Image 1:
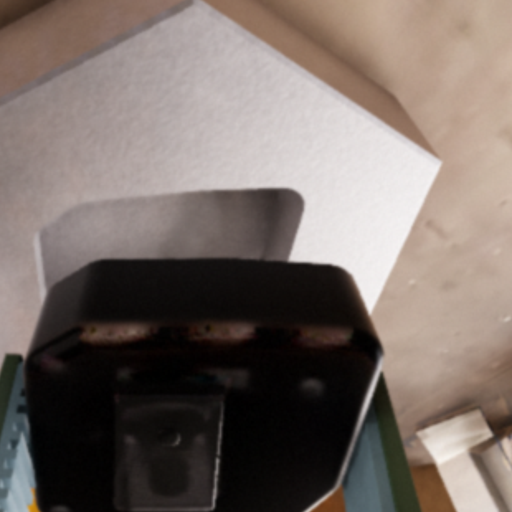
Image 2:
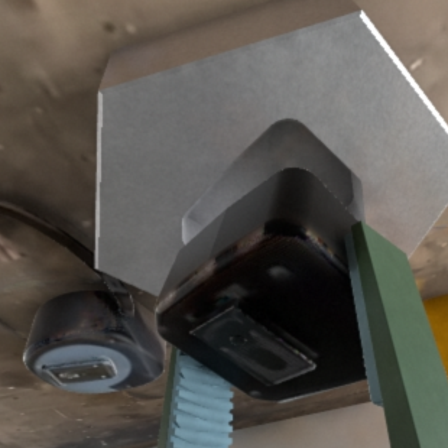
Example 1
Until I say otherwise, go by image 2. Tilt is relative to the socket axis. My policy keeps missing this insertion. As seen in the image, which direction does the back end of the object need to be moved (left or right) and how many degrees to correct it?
Right, 16 degrees
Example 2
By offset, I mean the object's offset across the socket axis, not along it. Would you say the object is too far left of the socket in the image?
Yes
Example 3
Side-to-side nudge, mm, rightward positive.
2.0 mm
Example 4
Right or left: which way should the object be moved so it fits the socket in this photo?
right
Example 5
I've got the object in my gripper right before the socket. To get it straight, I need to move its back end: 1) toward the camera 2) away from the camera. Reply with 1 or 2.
2
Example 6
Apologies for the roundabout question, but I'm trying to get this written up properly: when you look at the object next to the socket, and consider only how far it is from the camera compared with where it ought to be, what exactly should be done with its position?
Move it farther from the camera
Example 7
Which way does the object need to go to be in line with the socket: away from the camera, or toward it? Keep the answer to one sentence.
It needs to go away from the camera.
